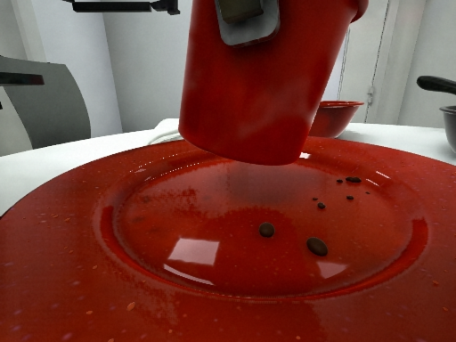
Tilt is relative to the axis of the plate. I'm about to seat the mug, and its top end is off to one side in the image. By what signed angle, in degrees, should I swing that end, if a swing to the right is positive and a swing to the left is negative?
-13°
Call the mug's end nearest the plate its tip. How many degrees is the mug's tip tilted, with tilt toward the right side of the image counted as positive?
-13°
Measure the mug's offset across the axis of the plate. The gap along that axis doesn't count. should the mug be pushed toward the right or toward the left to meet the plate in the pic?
toward the right
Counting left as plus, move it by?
-1.1 mm
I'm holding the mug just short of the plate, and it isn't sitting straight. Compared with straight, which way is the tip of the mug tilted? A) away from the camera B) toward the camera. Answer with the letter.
A
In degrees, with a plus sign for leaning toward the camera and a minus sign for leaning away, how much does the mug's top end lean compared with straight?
+3°
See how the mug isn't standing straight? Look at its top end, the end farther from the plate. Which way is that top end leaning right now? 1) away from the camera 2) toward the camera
2
